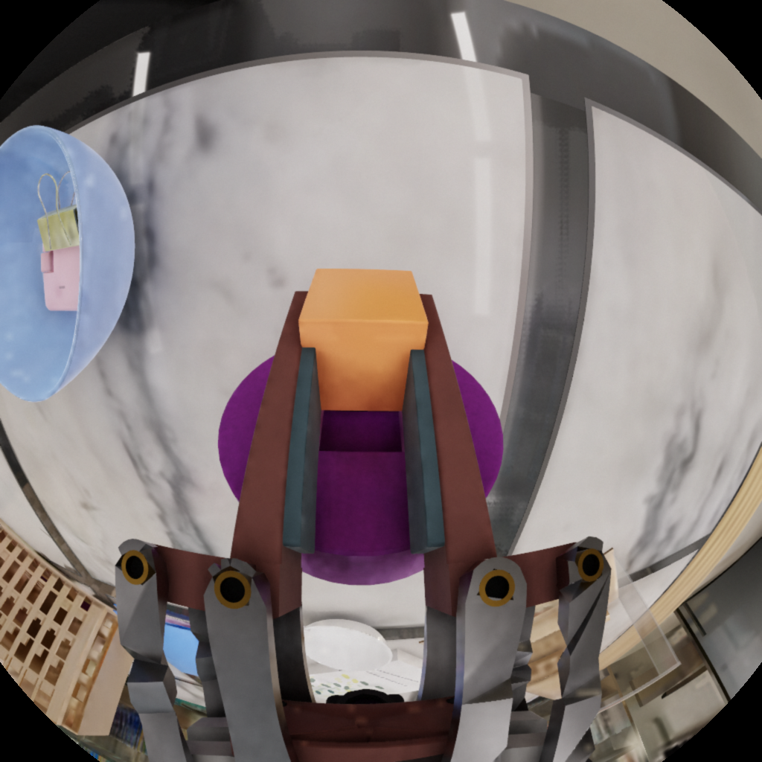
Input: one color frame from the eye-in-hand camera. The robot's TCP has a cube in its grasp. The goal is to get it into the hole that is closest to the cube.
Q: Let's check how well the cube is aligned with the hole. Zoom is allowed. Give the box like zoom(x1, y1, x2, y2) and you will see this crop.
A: zoom(250, 230, 490, 470)
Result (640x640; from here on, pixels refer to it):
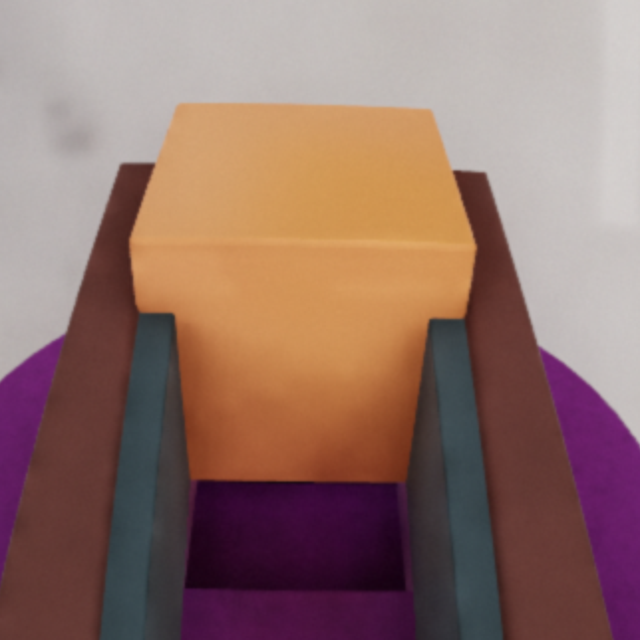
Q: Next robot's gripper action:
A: It's lined up and straight, so push it straight in.
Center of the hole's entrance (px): (296,486)
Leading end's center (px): (298,386)
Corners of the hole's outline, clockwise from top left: (189,399), (406,402), (428,591), (161,587)
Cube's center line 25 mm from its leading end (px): (303,181)
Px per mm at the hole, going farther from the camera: 5.9
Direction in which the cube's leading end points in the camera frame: [-0.05, 0.76, 0.65]
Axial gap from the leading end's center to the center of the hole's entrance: 16 mm
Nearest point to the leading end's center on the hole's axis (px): (297,387)
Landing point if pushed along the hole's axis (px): (296,485)
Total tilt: 0°
